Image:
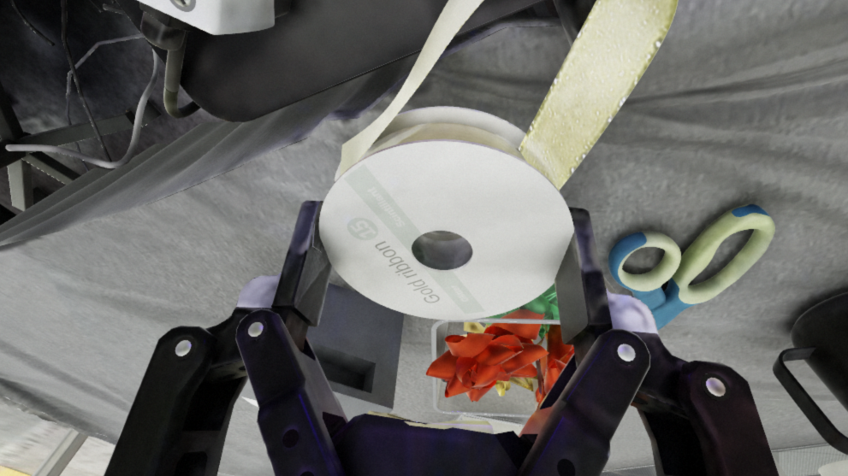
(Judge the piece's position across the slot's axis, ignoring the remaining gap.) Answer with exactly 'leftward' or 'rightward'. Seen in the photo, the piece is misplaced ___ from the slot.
rightward
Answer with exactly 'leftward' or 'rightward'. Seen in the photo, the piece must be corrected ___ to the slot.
leftward
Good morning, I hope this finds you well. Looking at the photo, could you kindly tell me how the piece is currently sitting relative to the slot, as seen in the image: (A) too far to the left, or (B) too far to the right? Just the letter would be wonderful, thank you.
B
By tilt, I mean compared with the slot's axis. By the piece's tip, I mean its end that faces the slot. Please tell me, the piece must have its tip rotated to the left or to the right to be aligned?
To the left.
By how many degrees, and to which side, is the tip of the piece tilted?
11° to the right
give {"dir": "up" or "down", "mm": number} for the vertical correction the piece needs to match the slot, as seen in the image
{"dir": "up", "mm": 17.4}
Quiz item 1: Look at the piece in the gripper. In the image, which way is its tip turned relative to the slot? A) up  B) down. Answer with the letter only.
A
